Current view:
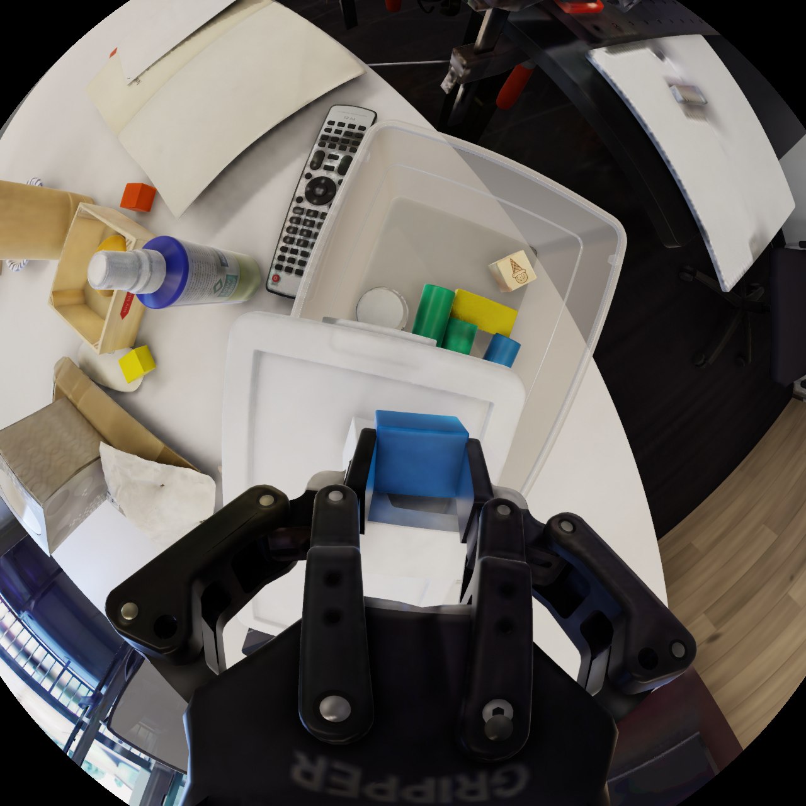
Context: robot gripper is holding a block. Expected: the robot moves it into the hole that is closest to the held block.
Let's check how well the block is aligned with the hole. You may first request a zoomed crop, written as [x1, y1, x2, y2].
[350, 350, 590, 590]
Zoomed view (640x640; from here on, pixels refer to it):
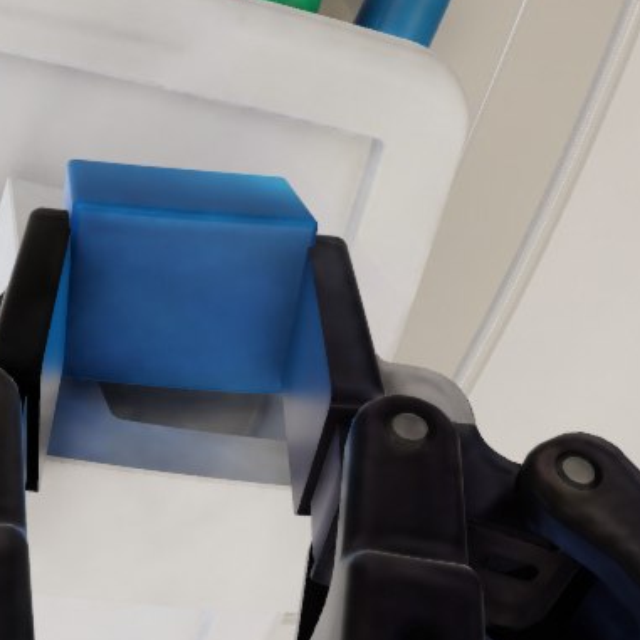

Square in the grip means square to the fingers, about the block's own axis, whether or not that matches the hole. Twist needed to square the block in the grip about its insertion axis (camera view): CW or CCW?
CW

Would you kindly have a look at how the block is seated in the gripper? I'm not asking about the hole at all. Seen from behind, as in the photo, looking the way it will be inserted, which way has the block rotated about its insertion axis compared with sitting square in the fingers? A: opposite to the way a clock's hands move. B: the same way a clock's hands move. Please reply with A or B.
A

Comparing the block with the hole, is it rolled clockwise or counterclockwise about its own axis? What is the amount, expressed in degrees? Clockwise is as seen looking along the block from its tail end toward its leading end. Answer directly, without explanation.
Clockwise, 10.2 degrees

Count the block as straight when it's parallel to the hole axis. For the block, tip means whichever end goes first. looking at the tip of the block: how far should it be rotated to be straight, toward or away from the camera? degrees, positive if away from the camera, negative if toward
-6.0°

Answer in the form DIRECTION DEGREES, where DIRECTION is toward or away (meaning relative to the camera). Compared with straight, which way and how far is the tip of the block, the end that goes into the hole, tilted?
away 6.0

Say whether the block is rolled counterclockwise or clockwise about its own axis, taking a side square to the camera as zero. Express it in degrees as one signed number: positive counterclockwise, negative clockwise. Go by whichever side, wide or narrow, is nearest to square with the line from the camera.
5.6

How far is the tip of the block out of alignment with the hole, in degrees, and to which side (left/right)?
11.0 degrees, right

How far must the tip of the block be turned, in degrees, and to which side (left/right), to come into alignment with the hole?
11.0 degrees, left

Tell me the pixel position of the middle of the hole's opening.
(202, 399)

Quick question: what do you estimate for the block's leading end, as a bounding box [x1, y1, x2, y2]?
[52, 323, 283, 396]

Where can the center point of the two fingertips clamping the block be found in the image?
(181, 268)

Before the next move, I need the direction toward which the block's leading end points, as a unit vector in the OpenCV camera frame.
[-0.10, 0.94, 0.34]

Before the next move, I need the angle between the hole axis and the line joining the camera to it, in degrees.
60.2 degrees

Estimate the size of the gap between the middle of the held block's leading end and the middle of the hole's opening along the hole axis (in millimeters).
4.9 mm

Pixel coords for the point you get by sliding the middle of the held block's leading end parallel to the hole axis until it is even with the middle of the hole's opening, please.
(154, 384)

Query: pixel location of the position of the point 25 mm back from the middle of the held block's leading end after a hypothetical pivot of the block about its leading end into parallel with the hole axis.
(218, 220)
